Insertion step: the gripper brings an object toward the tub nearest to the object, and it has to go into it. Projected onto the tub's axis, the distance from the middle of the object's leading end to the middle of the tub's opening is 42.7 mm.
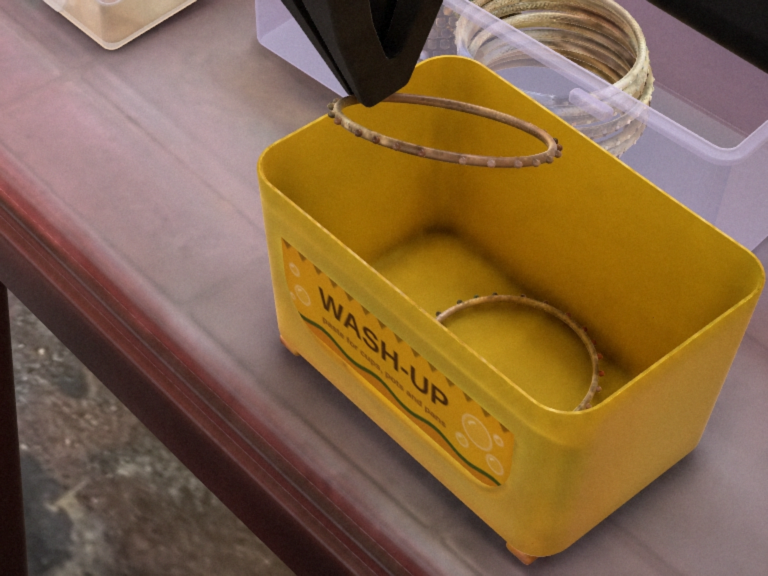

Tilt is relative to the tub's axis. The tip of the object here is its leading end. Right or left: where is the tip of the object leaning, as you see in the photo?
left

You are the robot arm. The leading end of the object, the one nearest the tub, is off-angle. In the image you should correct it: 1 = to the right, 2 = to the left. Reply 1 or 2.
1

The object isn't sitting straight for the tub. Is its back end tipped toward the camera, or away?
Away

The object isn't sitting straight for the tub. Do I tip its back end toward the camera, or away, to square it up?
Toward

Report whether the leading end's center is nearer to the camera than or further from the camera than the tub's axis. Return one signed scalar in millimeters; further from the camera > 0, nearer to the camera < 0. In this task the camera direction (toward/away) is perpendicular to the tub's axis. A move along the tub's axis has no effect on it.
-18.0

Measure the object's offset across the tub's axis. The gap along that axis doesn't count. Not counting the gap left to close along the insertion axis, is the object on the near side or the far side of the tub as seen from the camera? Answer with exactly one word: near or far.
near

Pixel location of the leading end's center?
(444, 133)

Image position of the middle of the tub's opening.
(503, 217)

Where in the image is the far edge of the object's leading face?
(443, 106)

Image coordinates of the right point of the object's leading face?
(561, 155)

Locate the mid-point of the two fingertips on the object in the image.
(378, 89)

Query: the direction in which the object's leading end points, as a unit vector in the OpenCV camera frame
[-0.17, 0.93, 0.33]

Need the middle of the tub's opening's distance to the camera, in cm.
43.7 cm

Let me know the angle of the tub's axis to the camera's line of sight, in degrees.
47.1 degrees

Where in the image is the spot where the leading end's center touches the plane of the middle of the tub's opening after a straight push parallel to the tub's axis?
(435, 258)
